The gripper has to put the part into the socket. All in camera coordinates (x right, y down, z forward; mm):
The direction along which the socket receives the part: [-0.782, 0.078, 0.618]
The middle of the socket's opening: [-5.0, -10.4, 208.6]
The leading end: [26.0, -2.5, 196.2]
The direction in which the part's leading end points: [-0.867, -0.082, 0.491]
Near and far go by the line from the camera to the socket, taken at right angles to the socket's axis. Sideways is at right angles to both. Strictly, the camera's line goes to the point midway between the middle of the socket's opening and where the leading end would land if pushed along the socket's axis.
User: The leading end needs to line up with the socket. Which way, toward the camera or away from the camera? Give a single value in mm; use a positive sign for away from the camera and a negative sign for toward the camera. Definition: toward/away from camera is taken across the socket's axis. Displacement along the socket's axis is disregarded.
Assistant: -8.4

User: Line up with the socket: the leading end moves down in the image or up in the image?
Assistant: Up

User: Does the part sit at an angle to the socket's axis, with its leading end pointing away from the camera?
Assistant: No

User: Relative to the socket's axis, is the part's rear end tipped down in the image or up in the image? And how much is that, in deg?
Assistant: 10° down
